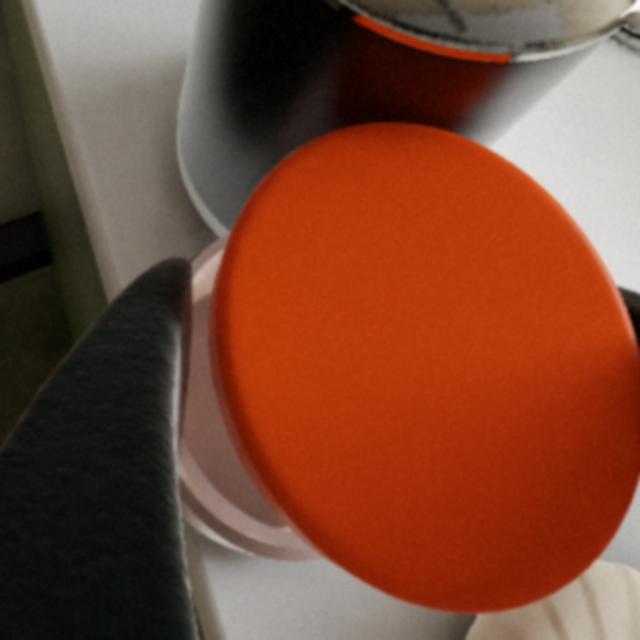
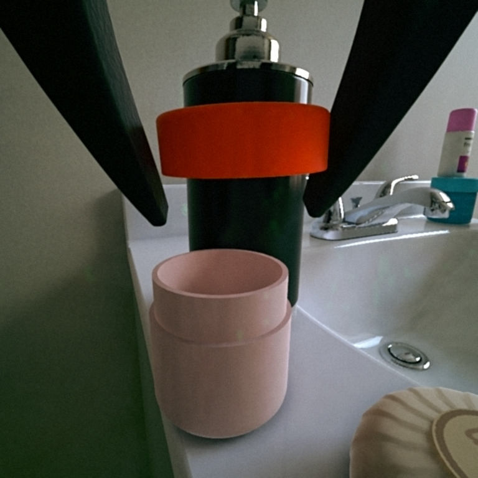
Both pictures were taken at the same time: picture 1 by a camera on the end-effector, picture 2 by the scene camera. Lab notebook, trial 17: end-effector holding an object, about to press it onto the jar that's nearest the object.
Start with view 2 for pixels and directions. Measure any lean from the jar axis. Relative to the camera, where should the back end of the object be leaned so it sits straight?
Away from the camera
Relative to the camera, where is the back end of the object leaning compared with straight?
Toward the camera
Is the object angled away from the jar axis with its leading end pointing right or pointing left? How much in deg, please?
right, 3°
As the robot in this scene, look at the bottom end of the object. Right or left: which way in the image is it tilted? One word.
right
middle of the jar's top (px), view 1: (294, 368)
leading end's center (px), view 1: (394, 343)
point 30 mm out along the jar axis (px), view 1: (330, 340)
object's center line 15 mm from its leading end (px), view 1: (422, 331)
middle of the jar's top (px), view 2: (221, 267)
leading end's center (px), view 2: (243, 170)
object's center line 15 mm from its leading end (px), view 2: (242, 123)
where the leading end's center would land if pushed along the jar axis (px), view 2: (242, 268)
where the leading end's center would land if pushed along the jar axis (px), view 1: (338, 376)
